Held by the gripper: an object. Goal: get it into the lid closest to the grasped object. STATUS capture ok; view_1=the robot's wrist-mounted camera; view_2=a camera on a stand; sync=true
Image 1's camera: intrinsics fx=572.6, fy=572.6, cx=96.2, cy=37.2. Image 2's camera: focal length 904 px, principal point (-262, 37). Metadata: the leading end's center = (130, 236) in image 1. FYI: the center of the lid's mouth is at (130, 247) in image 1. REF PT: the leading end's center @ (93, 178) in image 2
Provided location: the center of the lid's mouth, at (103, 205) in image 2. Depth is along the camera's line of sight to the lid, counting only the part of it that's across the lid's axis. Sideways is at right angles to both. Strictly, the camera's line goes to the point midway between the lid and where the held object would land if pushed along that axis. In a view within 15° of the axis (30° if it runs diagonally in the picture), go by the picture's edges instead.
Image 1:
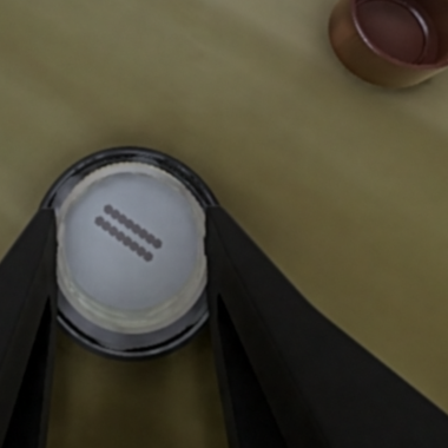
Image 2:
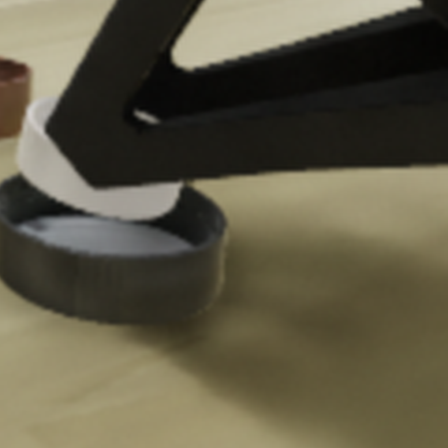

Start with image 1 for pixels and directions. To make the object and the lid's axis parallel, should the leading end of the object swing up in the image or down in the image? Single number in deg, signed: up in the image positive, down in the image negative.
-12
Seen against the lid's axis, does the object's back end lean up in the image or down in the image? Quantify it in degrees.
down, 12°
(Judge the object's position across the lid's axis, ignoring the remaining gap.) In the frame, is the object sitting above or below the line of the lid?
Above
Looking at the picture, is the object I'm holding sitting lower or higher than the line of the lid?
higher
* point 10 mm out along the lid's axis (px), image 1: (131, 247)
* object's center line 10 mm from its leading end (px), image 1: (130, 247)
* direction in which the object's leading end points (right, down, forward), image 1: [0.04, 0.14, 0.99]
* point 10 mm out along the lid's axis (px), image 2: (105, 158)
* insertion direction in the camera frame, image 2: [0.06, 0.97, 0.25]
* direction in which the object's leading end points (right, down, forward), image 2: [-0.11, 0.92, 0.37]
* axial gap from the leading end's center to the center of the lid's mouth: 0.005 m
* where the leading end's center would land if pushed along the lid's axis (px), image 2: (92, 203)
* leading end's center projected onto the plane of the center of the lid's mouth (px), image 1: (129, 237)
